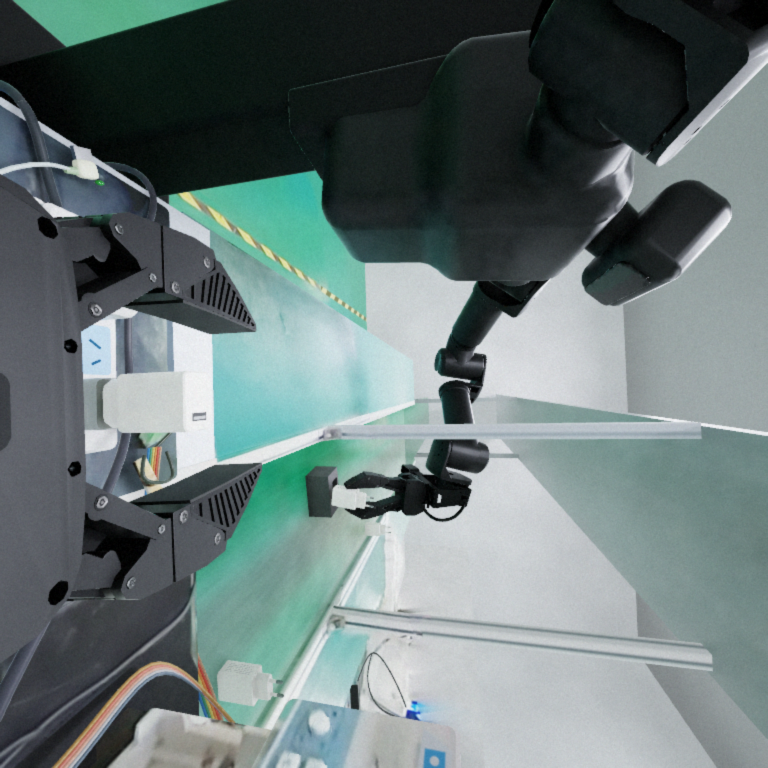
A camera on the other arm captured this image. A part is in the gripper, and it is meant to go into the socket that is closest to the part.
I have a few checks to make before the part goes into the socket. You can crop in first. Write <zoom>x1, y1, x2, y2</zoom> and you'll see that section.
<zoom>300, 450, 400, 550</zoom>
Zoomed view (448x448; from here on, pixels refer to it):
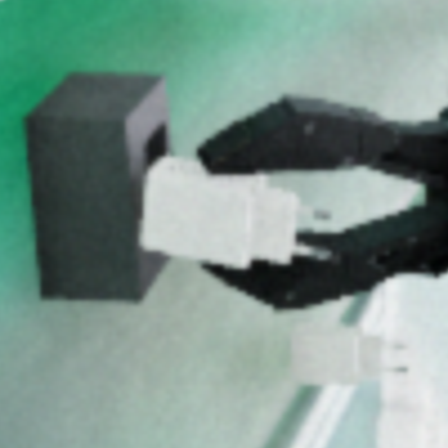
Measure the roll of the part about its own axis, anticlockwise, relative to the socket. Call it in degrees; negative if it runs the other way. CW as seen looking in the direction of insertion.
-4
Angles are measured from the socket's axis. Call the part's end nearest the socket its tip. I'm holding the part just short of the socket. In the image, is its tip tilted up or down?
Up
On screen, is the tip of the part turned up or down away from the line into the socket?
up
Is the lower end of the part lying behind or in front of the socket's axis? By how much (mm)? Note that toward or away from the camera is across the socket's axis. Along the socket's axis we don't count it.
Can't tell exactly from this view: somewhere between 52.0 mm in front and 24.0 mm in front. I'd look again from closer, or from another side.
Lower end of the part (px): (152, 201)
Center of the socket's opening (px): (158, 173)
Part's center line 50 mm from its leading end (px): (251, 220)
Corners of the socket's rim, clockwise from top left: (164, 118), (171, 202), (151, 230), (144, 143)
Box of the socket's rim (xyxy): [144, 118, 171, 230]
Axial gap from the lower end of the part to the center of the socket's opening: 8.2 mm
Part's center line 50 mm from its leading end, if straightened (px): (252, 204)
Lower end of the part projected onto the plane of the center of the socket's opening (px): (136, 200)
